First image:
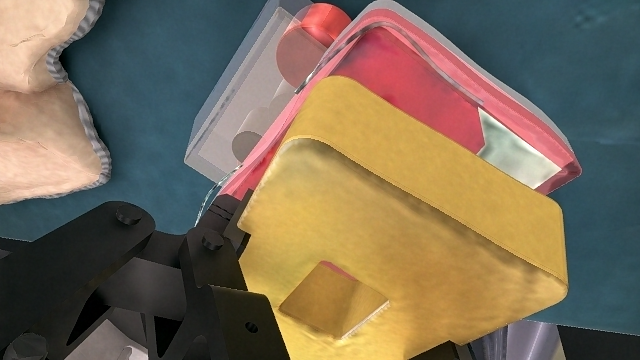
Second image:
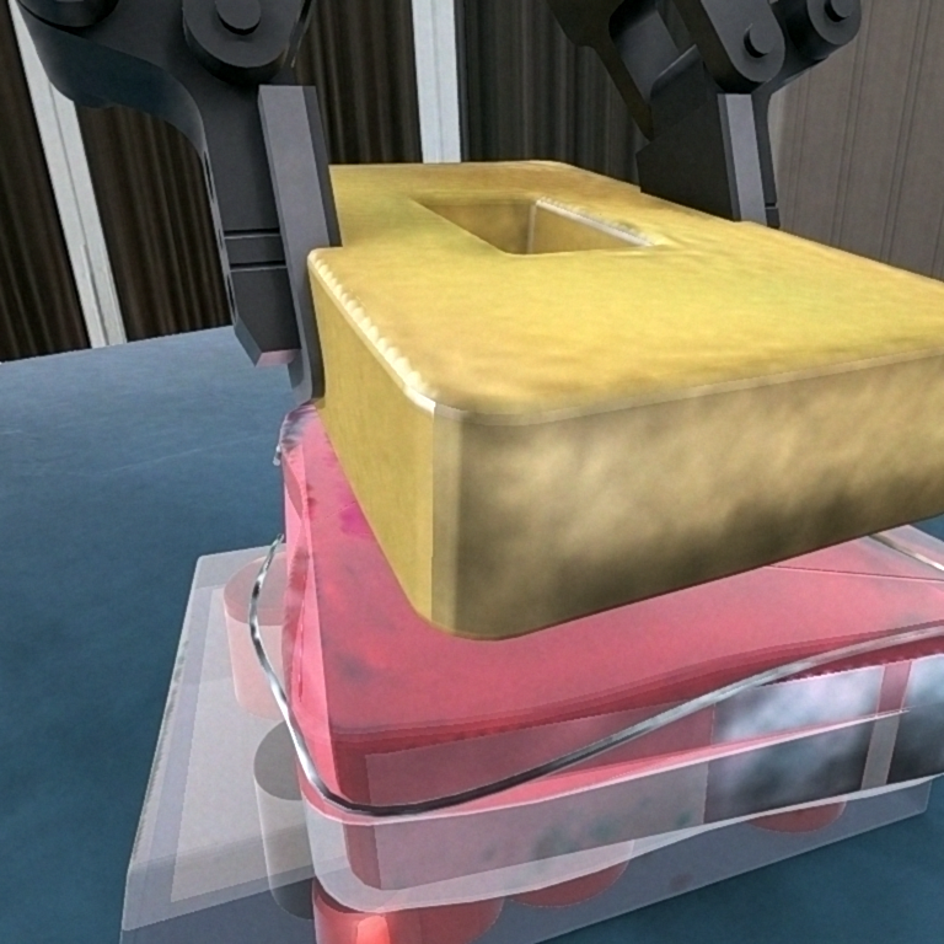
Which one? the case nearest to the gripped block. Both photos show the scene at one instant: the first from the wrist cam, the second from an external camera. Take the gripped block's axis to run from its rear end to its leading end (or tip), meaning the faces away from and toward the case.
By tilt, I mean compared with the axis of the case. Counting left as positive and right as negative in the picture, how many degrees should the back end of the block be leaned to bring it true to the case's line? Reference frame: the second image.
5°
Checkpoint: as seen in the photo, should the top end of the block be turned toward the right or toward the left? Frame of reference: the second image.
left
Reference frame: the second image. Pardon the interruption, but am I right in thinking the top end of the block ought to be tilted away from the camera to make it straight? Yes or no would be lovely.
Yes
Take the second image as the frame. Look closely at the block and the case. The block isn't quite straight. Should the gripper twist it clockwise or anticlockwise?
clockwise
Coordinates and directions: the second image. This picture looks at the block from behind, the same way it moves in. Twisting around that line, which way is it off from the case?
Counterclockwise.
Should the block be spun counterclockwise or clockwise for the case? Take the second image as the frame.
Clockwise
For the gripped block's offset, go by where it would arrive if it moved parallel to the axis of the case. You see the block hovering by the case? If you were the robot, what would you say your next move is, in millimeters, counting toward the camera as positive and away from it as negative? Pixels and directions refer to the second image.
+1 mm
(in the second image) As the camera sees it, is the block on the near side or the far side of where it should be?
the far side
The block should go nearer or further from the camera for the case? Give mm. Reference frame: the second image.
Nearer, 1 mm.
